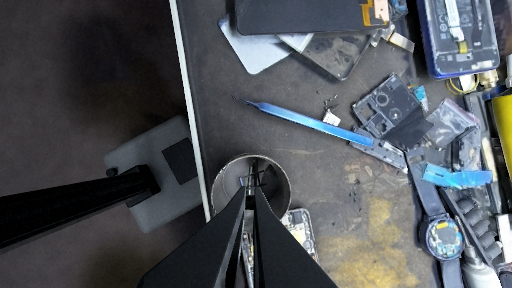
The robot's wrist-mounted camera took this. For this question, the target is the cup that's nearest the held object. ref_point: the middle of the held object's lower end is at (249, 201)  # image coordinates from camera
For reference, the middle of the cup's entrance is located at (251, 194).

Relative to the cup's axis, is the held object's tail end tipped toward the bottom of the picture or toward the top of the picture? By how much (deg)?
Can't tell exactly from this view: somewhere between 16° up and 18° down. I'd look again from closer, or from another side.

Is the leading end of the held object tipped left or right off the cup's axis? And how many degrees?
Hard to tell from this view: somewhere between 15° left and 20° right. I'd look again from closer, or from another side.

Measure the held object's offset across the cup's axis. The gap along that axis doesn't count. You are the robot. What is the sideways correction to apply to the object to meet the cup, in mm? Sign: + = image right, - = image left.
+1.2 mm

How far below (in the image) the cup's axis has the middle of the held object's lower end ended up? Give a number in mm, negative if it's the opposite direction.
3.3

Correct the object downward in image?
No
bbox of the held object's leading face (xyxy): [244, 194, 255, 208]
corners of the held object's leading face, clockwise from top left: (244, 194), (255, 194), (255, 208), (244, 207)

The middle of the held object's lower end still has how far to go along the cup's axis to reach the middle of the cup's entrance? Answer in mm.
Hard to tell from nearly end-on: about 0 to 12 mm. A look from the side would settle it.
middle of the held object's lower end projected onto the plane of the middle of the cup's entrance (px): (249, 198)
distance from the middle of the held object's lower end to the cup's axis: 3.5 mm
